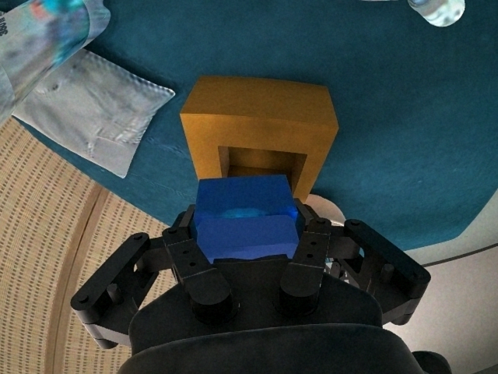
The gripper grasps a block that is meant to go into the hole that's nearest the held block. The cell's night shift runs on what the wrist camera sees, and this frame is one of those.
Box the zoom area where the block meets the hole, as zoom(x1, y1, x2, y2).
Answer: zoom(130, 100, 350, 320)
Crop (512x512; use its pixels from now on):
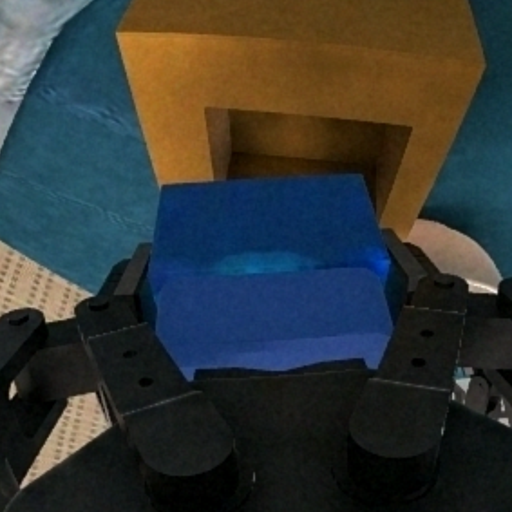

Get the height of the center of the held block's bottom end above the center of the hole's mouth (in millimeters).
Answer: 29 mm

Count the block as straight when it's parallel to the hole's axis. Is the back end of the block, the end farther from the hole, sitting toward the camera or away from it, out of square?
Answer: Toward the camera

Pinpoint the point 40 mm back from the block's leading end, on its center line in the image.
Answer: (272, 348)

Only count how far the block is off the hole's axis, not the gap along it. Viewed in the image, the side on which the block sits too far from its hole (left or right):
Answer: Left

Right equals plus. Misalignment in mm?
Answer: -10 mm

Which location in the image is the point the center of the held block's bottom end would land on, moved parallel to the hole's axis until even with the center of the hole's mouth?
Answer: (273, 183)

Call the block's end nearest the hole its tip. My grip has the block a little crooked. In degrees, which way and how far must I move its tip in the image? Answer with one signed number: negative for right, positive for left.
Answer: -8.8°

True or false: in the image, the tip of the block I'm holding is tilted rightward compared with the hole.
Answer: False

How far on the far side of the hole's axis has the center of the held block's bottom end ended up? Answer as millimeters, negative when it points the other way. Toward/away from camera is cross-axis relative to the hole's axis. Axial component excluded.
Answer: 6

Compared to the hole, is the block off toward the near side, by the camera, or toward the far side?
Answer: Toward the far side, 6 mm.

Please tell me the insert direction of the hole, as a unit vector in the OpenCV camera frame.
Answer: [0.10, -0.84, 0.53]

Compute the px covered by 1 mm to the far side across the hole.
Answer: 1.6

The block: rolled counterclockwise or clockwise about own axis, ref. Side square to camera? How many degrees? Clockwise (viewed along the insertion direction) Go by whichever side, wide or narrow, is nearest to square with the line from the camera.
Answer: Clockwise, 1.5°

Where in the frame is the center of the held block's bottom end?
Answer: (265, 251)

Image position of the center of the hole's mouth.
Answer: (302, 177)

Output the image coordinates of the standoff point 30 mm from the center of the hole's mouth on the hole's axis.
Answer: (296, 250)

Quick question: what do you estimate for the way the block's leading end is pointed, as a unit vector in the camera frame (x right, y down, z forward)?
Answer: [-0.07, -0.64, 0.77]

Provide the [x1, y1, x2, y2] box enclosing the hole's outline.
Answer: [203, 106, 414, 231]

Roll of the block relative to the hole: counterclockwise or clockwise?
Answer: Counterclockwise

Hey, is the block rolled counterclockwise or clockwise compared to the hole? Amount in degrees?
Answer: Counterclockwise, 2.1°
